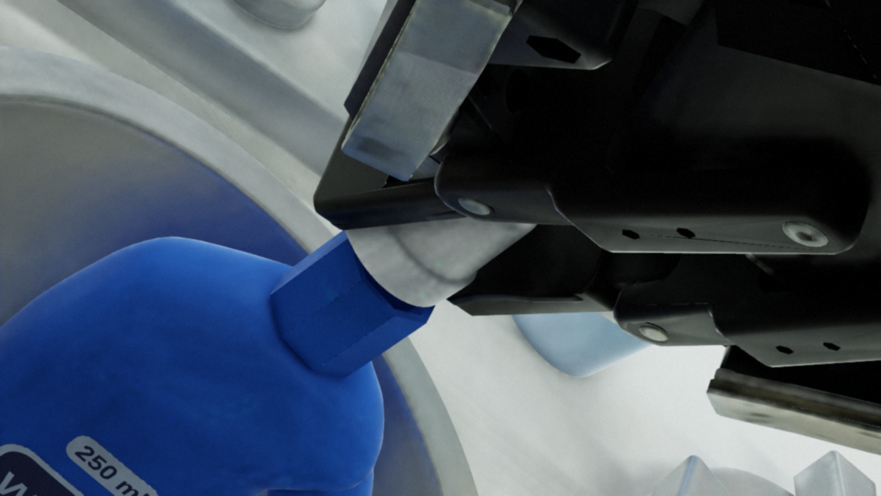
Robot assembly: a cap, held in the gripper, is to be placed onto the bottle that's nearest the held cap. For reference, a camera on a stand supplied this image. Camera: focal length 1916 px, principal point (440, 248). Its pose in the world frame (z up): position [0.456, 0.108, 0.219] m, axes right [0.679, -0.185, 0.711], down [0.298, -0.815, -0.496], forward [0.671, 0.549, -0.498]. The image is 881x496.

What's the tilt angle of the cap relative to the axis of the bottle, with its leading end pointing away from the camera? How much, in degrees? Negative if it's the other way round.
1
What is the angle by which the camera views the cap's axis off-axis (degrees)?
58
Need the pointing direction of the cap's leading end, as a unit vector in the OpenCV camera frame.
[-0.72, 0.47, 0.52]
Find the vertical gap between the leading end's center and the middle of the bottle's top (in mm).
2.7
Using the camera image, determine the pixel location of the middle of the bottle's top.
(394, 269)
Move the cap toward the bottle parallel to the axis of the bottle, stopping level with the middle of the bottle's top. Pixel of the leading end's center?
(383, 246)
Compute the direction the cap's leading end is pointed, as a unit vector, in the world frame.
[0.00, 0.04, -1.00]
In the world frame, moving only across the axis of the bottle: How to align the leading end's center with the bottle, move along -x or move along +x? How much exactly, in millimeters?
1.6 mm +x
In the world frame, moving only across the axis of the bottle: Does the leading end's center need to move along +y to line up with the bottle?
no
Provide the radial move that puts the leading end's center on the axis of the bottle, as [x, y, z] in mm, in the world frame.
[1.6, -4.0, 0.0]
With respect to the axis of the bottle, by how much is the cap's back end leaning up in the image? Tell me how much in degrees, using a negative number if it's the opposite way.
-2
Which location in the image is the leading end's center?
(395, 237)
